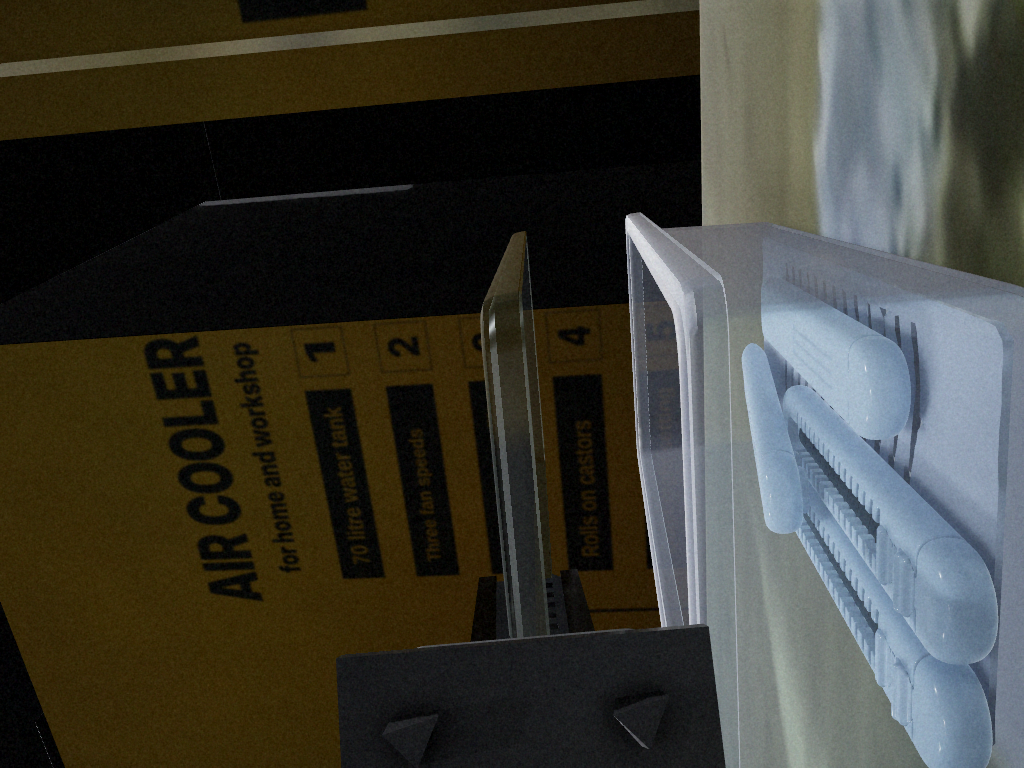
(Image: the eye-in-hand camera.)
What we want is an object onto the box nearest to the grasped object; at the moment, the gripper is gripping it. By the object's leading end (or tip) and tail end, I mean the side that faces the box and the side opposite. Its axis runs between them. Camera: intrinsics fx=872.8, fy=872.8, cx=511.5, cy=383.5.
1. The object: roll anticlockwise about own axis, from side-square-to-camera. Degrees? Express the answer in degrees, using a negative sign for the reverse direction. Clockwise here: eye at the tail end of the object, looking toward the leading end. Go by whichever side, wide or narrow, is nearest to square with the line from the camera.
-15
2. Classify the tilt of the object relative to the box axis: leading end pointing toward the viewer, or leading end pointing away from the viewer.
Away
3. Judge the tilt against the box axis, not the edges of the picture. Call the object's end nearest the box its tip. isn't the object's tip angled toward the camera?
no
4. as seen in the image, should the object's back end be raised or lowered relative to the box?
it should be raised.
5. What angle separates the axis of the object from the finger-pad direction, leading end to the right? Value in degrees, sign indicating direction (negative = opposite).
88
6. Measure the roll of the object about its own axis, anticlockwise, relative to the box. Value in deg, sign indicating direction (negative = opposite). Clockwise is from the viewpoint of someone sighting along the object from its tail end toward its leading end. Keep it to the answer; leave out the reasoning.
1
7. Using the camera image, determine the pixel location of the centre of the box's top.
(647, 416)
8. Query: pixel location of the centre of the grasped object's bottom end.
(539, 420)
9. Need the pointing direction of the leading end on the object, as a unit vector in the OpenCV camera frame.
[1.00, -0.08, -0.04]
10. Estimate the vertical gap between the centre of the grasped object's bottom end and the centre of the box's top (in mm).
35.7 mm
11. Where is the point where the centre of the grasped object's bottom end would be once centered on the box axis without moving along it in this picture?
(539, 422)
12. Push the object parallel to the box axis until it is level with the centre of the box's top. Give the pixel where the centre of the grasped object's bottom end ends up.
(646, 414)
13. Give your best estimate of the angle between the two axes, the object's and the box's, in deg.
5 degrees
